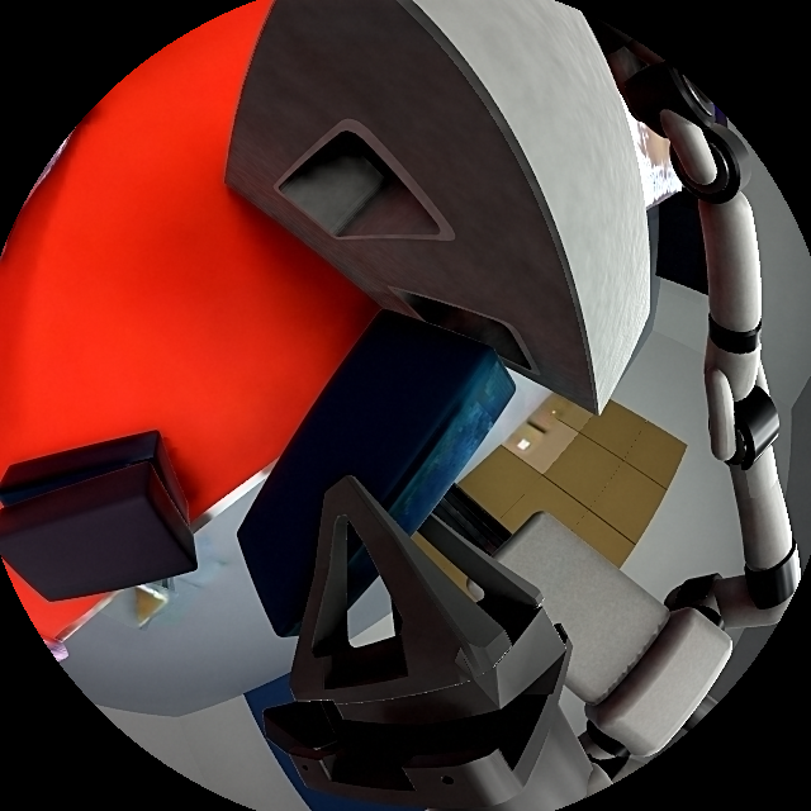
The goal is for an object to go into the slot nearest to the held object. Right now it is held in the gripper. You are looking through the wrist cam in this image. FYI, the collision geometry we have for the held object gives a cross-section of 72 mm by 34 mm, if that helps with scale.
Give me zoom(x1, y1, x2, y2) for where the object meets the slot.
zoom(200, 300, 630, 730)
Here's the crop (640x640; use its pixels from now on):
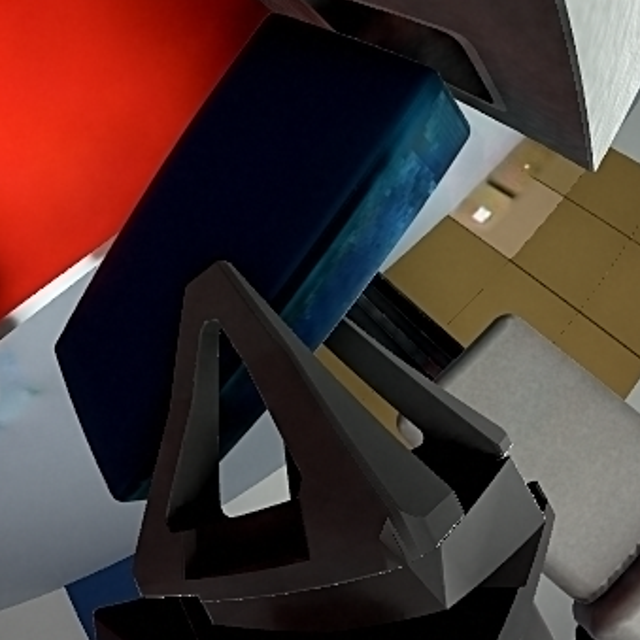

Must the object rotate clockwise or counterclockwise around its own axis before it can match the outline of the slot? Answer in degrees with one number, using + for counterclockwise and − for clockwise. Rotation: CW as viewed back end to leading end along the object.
1.4

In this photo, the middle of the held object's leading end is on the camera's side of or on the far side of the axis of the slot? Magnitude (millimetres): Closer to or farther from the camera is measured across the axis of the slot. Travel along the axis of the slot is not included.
Hard to tell from this view: probably between 2.0 mm to the camera's side and 8.0 mm to the far side. I'd look again from closer, or from another side.

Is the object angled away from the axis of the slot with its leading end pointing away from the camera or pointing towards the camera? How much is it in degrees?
Away, 3.2°

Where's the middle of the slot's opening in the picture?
(383, 35)

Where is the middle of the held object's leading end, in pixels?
(366, 60)

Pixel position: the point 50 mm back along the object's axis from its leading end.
(270, 196)

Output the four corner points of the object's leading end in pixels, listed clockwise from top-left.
(271, 7), (439, 66), (475, 128), (322, 57)

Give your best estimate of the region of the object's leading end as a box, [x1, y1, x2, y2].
[271, 7, 475, 128]

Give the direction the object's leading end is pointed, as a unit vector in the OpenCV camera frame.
[0.57, -0.82, -0.01]

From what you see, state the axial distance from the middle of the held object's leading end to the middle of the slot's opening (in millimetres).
9.5 mm

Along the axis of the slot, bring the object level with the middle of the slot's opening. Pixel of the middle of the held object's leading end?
(383, 36)

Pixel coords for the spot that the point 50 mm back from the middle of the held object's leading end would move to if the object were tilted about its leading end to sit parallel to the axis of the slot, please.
(271, 194)

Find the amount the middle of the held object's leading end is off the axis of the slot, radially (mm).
0.3 mm
